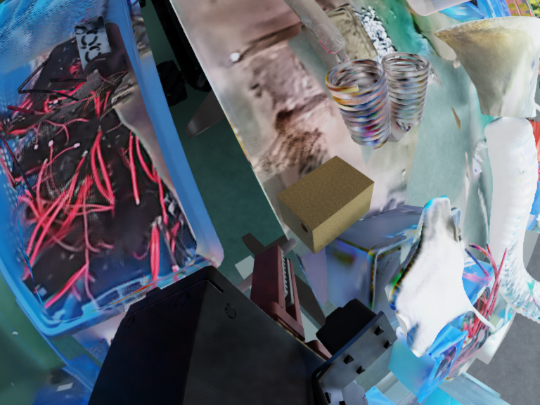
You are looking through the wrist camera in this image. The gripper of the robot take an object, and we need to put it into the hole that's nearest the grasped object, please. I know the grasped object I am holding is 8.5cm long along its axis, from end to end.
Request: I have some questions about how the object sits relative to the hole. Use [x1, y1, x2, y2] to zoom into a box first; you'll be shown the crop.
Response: [270, 180, 370, 280]
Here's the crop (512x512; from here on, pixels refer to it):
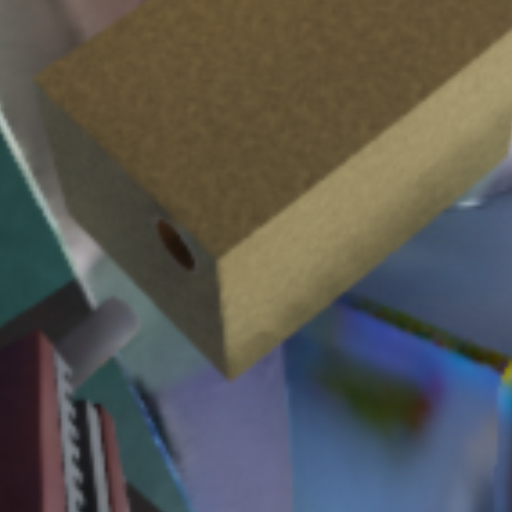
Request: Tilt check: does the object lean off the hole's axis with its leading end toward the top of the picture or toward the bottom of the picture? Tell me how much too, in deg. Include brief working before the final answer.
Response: Leading end at (131, 307)
10 mm back along its center line: (77, 356)
If it were straight, that would be at (73, 349)
The difference has a component of 8.2 px toward the bottom of the picture
At about 7.27 px/mm, that's 8.2 / 7.27 = 1.1 mm
Its tail end leans asin(1.1 / 10) = 6° that way, so its leading end points toward the top of the picture
=> 6 deg up
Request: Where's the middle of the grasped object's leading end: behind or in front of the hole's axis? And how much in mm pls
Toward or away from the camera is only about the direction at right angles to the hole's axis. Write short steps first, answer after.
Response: Leading end at (131, 307), hole at (175, 245)
Gap along the axis ≈ 9.3 mm
Pushed straight in, it lands at (183, 268)
Its miss has a component of 7.3 px away from the viewer
Scale that way ≈ 2.04 px/mm
Offset = 7.3 / 2.04 = 3.6 mm
=> 3.6 mm behind
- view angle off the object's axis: 84 deg
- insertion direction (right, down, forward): [0.81, -0.54, 0.23]
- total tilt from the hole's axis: 9 deg
